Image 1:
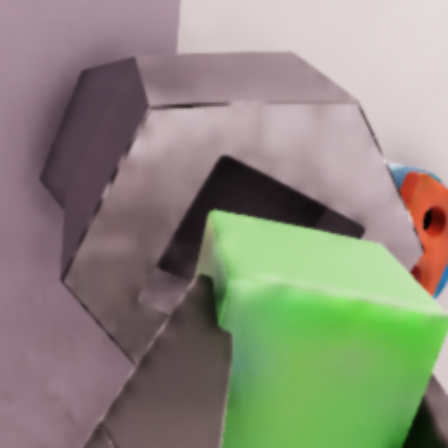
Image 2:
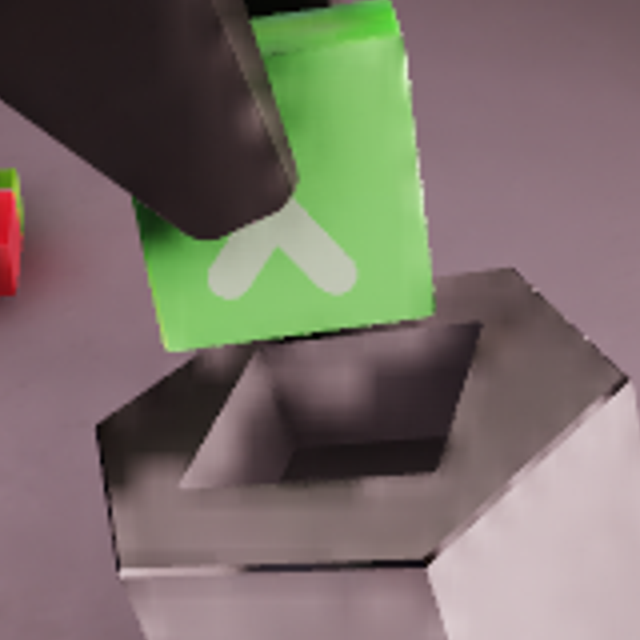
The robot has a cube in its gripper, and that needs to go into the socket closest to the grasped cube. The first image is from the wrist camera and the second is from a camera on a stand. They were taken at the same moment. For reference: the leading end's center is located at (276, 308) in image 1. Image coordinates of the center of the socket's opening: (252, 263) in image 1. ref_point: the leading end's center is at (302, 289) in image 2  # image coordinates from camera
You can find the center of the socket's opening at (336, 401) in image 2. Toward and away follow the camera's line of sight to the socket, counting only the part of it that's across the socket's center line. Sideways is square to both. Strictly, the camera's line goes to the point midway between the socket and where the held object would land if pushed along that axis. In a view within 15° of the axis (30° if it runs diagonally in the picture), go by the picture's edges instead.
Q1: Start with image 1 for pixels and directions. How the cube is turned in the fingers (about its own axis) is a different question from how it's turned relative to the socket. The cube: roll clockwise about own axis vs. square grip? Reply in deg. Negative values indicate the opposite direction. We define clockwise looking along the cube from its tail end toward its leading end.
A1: -13
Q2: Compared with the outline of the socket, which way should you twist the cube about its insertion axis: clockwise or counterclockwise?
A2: Twist it clockwise.
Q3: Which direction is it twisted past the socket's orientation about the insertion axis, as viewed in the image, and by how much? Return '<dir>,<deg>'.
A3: counterclockwise,17
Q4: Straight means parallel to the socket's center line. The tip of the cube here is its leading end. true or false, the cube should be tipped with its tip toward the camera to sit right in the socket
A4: true
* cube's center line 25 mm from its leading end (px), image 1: (312, 393)
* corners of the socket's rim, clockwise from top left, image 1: (221, 152), (368, 228), (278, 356), (135, 301)
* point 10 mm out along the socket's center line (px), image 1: (266, 293)
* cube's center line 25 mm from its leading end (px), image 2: (264, 56)
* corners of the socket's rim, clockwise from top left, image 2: (258, 346), (484, 320), (436, 473), (176, 490)
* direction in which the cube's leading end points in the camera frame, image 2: [0.16, 0.90, 0.41]
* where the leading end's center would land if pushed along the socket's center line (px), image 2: (339, 403)
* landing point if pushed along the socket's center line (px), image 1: (256, 262)
